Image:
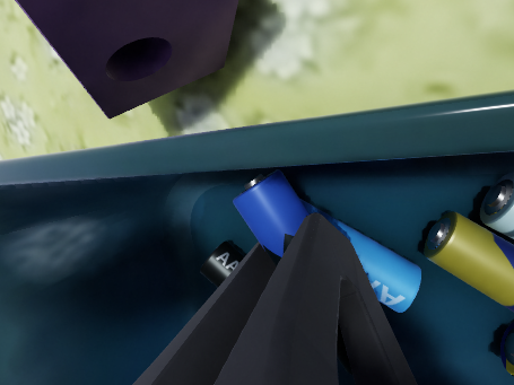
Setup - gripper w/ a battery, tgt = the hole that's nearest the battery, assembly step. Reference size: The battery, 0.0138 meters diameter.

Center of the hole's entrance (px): (141,60)
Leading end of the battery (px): (252,179)
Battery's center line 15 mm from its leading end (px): (286,230)
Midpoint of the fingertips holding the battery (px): (303,240)
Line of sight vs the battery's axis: 89.5°
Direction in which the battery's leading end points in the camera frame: [-0.56, -0.83, 0.01]
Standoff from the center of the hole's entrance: 35.8 mm
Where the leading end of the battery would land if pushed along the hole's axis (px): (170,57)
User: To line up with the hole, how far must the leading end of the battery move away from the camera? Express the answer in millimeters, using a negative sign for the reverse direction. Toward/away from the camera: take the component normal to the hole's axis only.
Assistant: -4.8
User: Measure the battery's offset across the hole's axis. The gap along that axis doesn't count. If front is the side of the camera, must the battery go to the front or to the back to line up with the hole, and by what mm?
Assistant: To the front, 4.8 mm.
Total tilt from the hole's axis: 0.4°
